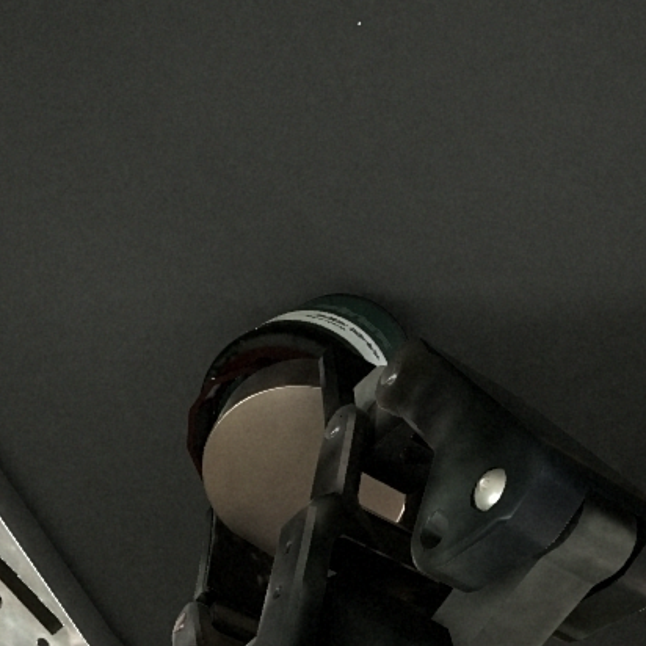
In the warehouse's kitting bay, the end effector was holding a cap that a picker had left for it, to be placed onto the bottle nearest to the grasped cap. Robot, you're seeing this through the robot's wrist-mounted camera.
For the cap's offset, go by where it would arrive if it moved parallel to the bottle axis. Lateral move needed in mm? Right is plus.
-20.8 mm
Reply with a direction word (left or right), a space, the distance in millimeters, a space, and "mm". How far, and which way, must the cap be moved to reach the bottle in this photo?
left 20.8 mm
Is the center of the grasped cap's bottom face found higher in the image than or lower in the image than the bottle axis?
Higher
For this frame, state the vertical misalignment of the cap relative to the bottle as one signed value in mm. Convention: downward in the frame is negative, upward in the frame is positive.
+5.0 mm
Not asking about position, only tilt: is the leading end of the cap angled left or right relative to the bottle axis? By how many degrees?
Left, 8.8°
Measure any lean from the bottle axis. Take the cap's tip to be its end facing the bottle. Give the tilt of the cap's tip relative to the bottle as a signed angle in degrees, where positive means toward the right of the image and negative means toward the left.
-8.8°
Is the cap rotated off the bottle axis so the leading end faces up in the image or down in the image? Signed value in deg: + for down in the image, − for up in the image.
-8.7
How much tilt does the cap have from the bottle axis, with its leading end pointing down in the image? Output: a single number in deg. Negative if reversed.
-8.7
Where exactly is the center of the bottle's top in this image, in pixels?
(257, 444)
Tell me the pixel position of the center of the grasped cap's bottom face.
(312, 448)
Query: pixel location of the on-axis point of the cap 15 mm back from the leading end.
(305, 475)
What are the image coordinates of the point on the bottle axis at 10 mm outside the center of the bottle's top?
(246, 455)
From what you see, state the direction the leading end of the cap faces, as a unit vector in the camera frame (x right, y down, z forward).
[0.14, -0.46, 0.88]
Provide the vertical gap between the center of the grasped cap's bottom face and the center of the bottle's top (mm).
12.3 mm
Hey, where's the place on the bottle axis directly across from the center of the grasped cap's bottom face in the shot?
(243, 457)
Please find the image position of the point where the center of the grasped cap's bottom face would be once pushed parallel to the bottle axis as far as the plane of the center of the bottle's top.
(323, 435)
